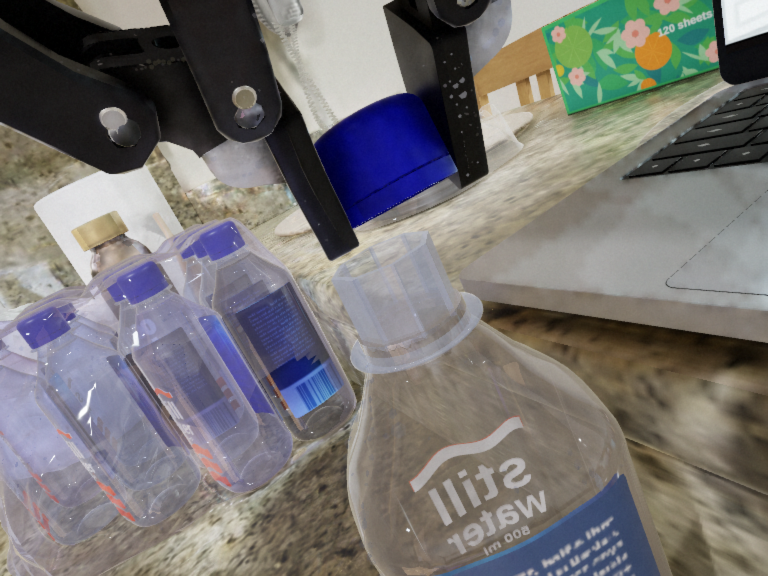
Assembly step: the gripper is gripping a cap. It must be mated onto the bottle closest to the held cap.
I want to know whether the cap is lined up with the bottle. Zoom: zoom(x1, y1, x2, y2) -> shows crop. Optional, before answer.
zoom(290, 70, 530, 310)
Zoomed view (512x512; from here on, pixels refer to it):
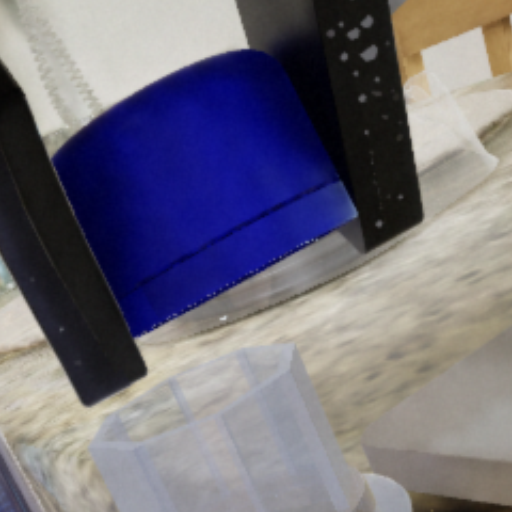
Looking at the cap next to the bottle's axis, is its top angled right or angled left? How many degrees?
Left, 4 deg
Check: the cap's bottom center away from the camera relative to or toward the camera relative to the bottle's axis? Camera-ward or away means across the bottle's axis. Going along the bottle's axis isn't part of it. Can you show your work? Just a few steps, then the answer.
Bottom at (239, 281), bottle at (192, 394)
Gap along the axis ≈ 6.8 mm
Pushed straight on, it lands at (263, 337)
Its miss has a component of 21.9 px away from the camera
Scale that way ≈ 2.17 px/mm
Offset = 21.9 / 2.17 = 10.1 mm
Final answer: Away
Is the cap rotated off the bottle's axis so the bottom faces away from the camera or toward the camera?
Toward
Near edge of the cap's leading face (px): (241, 277)
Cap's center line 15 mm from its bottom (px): (173, 157)
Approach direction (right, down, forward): [0.41, 0.86, 0.30]
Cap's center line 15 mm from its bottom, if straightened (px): (182, 151)
